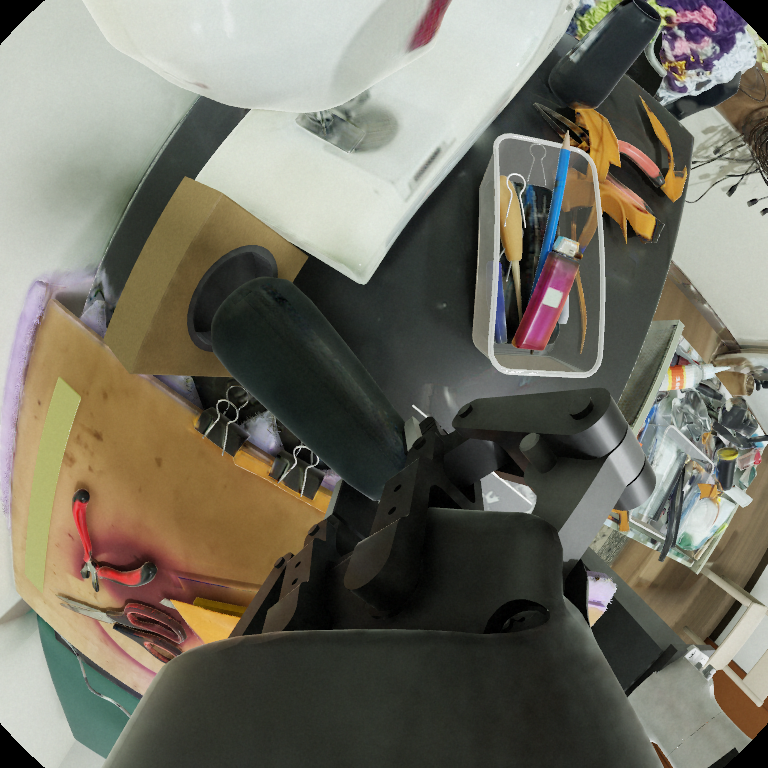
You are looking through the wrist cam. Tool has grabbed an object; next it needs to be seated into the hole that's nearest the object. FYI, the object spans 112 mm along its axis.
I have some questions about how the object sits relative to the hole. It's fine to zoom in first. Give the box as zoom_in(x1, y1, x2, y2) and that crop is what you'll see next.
zoom_in(140, 180, 520, 560)
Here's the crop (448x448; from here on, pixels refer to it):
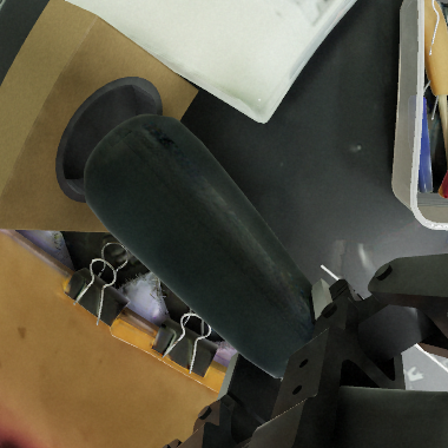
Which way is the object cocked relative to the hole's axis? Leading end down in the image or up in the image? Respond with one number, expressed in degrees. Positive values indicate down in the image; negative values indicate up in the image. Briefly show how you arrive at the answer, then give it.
Leading end at [122, 150]
50 mm back along its center line: [198, 236]
If it were straight, that would be at [210, 214]
The difference has a component of 25.8 px down in the image
At about 2.64 px/mm, that's 25.8 / 2.64 = 9.8 mm
Its tail end leans asin(9.8 / 50) = 11° that way, so its leading end points up in the image
So: -11
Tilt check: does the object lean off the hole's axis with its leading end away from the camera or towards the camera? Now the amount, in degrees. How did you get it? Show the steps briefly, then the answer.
If it were straight, the object would be seen about 53° from end-on
It's seen about 62° from end-on
Its tail end leans 62 - 53 = 9° away from the camera, so its leading end points towards the camera
So: Towards, 9°
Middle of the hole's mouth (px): [112, 142]
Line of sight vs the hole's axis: 52°
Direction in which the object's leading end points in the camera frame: [-0.69, -0.72, 0.05]
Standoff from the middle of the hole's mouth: 6.9 mm
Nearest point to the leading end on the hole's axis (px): [122, 149]
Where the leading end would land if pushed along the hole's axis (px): [112, 142]
